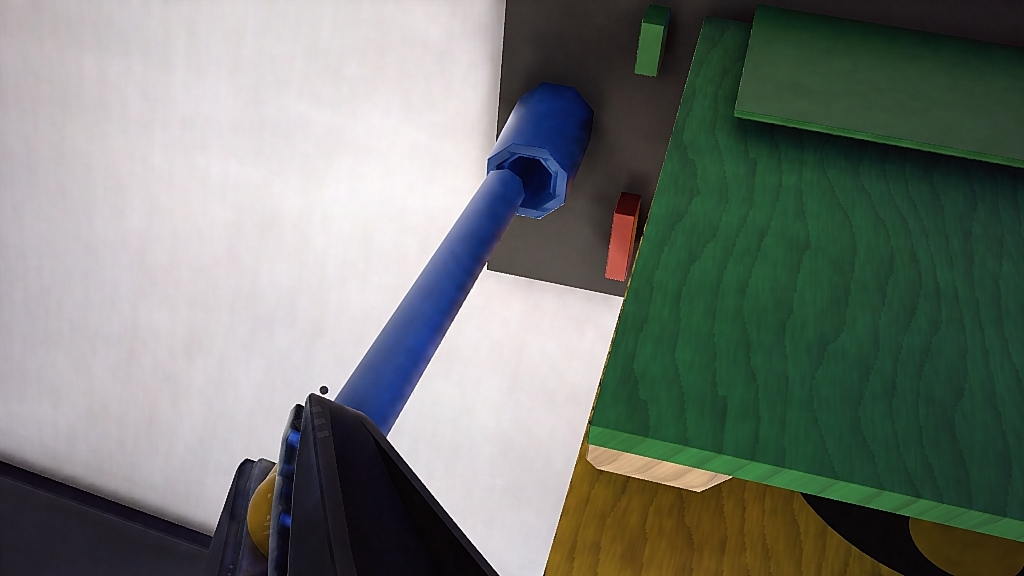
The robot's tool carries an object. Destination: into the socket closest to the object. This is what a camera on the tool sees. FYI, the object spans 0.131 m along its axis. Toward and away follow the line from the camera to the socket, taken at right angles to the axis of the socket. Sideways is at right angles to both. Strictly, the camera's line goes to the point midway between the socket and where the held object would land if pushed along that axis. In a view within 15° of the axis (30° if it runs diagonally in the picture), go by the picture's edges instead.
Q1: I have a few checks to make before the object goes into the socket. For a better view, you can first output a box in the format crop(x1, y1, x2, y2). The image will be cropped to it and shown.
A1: crop(410, 110, 590, 290)
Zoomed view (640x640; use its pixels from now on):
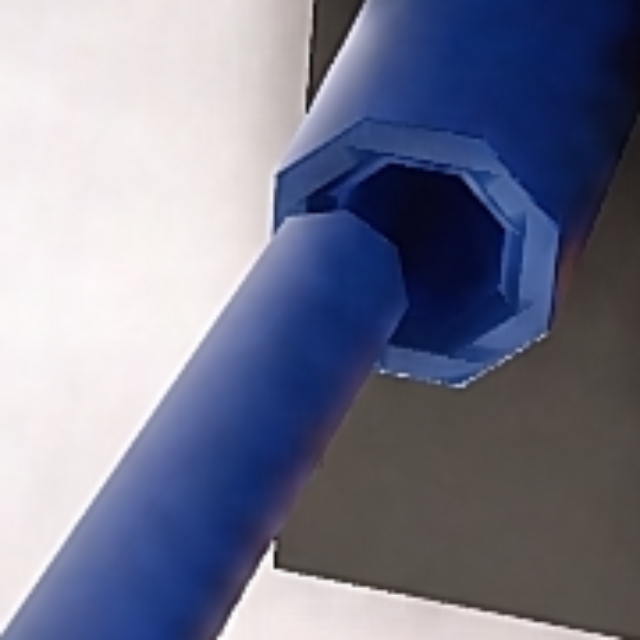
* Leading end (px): [341, 267]
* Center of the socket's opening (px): [413, 255]
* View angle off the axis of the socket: 33°
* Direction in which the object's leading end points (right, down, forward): [0.20, -0.41, 0.89]
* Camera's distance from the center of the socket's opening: 26.7 cm
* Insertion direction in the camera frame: [0.24, -0.57, 0.79]
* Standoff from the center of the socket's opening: 2.9 mm
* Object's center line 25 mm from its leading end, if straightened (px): [232, 490]
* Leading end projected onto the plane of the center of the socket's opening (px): [352, 244]
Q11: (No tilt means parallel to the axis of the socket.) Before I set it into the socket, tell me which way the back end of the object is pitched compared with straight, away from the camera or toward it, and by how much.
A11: Toward the camera by 11°
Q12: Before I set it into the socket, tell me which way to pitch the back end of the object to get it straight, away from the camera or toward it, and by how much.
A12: Away from the camera by 11°
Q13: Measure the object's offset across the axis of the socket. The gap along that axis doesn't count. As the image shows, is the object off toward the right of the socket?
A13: No
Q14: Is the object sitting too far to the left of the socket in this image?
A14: Yes
